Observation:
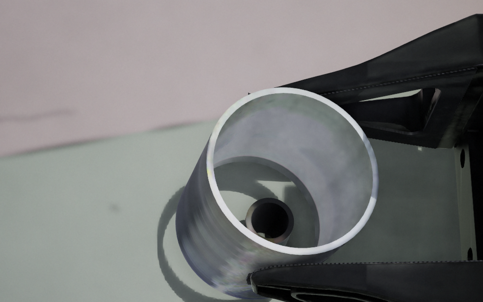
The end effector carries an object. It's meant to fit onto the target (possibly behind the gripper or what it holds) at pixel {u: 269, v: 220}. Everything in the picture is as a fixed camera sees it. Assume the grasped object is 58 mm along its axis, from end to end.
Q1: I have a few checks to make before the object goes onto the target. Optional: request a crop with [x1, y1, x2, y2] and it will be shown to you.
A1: [160, 102, 360, 302]
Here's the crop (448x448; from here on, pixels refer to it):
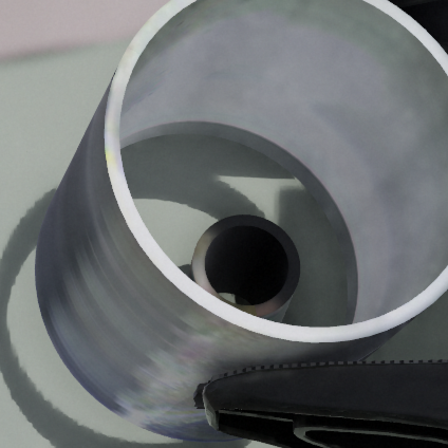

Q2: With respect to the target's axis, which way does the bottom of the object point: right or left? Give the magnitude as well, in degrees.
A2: left, 8.1°

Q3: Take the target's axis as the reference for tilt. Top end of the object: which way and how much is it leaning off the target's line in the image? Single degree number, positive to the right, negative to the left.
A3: 8.1°

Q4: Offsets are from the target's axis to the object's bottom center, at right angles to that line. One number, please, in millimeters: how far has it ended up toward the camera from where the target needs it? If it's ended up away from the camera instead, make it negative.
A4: +6.7 mm

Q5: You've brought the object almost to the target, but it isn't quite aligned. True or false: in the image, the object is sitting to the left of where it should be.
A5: True

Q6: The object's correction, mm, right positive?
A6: 6.6 mm

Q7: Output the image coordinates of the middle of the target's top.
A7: (246, 264)

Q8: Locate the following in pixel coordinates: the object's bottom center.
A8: (199, 277)

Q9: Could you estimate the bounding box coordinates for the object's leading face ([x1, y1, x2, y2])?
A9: [35, 122, 357, 442]

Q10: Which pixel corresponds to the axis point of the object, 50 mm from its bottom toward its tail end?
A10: (285, 168)

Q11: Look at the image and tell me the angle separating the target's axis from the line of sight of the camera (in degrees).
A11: 20.6°

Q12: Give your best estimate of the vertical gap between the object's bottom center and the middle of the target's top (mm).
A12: 5.6 mm

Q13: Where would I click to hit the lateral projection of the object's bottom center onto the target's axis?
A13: (250, 253)

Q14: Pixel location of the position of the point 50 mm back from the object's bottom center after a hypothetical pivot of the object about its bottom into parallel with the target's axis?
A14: (234, 159)

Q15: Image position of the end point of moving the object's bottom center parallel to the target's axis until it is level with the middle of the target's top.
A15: (196, 288)
